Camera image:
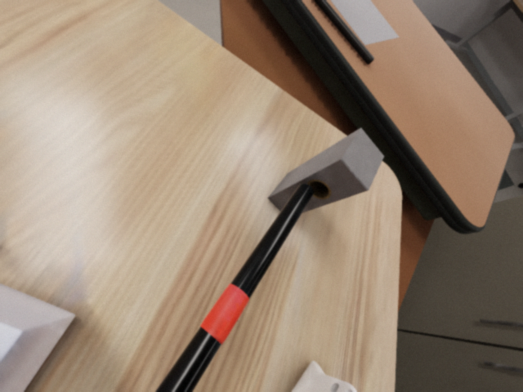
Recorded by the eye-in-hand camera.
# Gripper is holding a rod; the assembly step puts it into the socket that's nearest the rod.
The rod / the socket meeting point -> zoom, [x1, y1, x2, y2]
[270, 140, 370, 240]
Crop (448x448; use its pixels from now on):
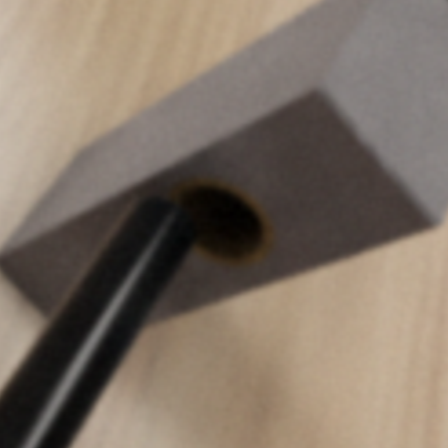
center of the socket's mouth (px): (218, 223)
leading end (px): (163, 221)
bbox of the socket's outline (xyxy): [174, 186, 263, 258]
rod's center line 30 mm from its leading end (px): (74, 357)
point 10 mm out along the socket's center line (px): (190, 265)
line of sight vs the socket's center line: 48°
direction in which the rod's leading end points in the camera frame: [0.52, -0.63, 0.58]
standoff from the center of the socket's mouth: 6 mm
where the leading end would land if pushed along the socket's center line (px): (179, 199)
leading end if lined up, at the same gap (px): (203, 246)
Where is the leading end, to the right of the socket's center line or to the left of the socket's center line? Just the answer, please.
left
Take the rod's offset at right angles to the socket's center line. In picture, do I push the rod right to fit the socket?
Yes
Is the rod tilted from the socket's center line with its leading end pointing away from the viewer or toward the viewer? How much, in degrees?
away, 3°
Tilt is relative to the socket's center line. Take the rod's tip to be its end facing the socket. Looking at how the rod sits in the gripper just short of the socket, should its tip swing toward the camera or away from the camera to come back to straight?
Its tip should swing 3° toward the camera.
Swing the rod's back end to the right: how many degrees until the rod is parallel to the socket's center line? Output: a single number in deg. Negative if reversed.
-1
